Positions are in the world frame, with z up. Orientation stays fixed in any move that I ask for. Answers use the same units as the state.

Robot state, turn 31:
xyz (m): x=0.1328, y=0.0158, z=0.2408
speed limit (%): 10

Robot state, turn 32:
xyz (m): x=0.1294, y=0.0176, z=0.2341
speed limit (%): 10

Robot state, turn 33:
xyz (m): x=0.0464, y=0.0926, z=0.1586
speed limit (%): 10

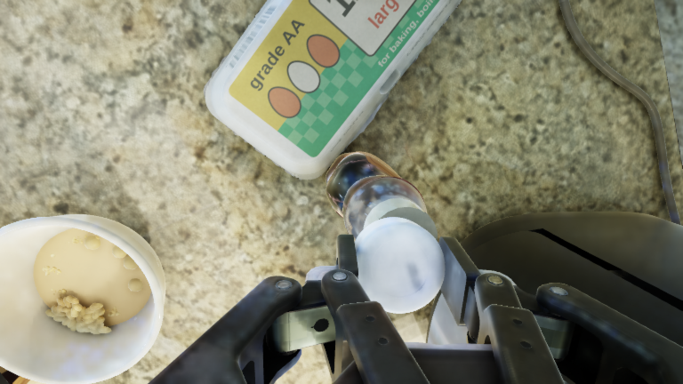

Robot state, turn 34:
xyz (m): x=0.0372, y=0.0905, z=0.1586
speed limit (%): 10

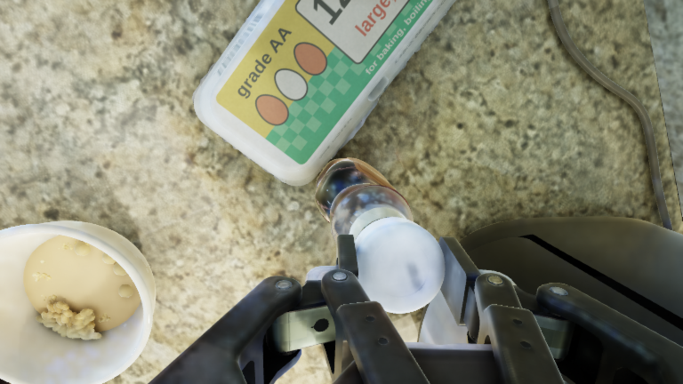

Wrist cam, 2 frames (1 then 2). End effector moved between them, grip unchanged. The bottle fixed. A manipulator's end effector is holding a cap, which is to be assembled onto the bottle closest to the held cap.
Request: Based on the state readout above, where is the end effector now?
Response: x=0.0372, y=0.0905, z=0.1586
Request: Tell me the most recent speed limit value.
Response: 10%
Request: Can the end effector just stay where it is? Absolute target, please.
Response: x=0.0372, y=0.0905, z=0.1586
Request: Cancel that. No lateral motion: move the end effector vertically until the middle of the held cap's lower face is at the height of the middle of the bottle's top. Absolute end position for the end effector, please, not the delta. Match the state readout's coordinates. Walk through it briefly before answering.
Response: Now at x=0.0372, y=0.0905, z=0.1586
Move by x=0.0000, y=0.0000, z=-0.0107
x: 0.0372 + 0.0000 = 0.0372
y: 0.0905 + 0.0000 = 0.0905
z: 0.1586 - 0.0107 = 0.1479
Answer: x=0.0372, y=0.0905, z=0.1479
